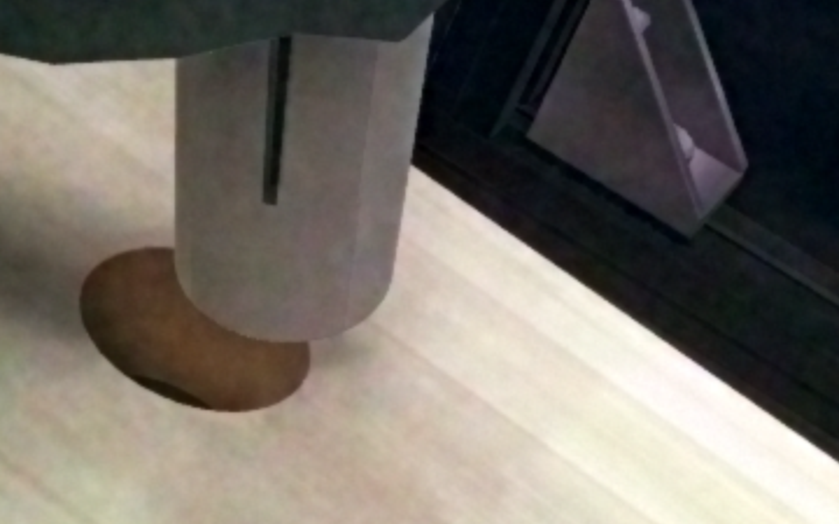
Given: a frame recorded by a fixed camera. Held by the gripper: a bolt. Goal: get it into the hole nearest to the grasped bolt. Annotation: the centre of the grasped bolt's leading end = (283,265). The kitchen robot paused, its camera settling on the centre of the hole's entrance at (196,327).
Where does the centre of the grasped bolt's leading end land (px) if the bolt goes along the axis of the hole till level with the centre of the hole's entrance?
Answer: (252,338)
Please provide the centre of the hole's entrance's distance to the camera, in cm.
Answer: 20.0 cm
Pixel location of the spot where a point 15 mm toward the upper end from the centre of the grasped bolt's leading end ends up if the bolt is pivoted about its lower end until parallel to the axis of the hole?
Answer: (359,89)
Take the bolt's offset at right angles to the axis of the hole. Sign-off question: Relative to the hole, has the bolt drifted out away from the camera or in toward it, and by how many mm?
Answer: Out away from the camera, 1 mm
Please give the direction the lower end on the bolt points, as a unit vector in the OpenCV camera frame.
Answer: [-0.12, 0.69, 0.71]
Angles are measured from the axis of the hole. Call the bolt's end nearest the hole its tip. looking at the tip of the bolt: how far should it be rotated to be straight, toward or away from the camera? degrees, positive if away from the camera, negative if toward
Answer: -10°
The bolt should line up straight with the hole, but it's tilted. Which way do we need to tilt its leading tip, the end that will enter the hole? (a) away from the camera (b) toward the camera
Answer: b
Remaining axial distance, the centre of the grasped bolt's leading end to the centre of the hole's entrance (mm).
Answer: 7 mm
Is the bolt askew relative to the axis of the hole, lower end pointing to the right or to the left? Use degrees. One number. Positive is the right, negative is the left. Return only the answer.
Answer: 13
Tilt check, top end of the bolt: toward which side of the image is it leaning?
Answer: Left
